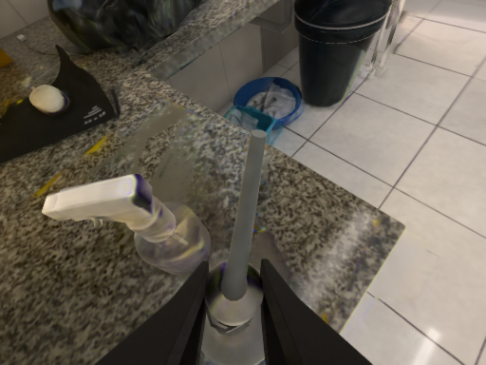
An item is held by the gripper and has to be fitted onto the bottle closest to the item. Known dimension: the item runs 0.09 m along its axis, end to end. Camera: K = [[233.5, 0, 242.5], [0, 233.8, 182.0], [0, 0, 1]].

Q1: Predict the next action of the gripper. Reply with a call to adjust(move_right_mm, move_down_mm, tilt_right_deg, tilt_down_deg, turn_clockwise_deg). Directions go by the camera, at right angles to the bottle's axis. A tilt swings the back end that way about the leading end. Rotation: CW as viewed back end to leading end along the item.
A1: adjust(-4.9, 5.2, -10, 3, 0)

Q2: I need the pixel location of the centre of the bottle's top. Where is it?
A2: [225, 308]

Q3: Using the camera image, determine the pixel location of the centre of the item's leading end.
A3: [233, 295]

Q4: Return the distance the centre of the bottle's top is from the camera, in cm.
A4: 13.0 cm

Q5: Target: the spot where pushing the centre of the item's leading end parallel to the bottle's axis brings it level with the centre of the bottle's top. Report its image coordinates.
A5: [235, 296]

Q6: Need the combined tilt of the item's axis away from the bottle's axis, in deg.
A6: 10 degrees
